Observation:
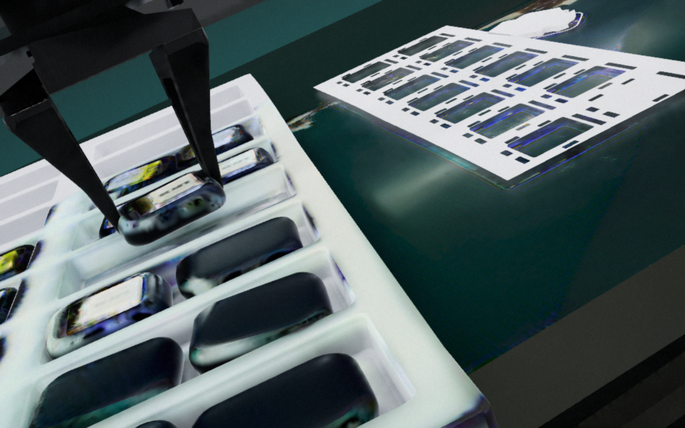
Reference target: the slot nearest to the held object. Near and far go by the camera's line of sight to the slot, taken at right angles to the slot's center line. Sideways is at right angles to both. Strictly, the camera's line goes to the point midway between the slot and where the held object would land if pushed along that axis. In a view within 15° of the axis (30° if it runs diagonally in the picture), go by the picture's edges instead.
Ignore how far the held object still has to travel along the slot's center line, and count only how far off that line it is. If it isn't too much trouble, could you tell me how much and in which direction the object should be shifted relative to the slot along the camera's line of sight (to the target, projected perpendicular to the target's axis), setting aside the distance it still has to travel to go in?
3.5 mm toward the camera
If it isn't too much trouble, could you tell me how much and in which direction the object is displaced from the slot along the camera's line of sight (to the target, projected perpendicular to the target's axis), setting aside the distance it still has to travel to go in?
3.5 mm away from the camera
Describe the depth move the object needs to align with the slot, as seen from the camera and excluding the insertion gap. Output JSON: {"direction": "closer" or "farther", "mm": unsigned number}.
{"direction": "closer", "mm": 3.5}
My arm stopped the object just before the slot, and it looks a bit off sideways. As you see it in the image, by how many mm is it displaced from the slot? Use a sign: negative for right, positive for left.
-1.3 mm
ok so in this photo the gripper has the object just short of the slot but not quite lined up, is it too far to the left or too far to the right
too far to the right
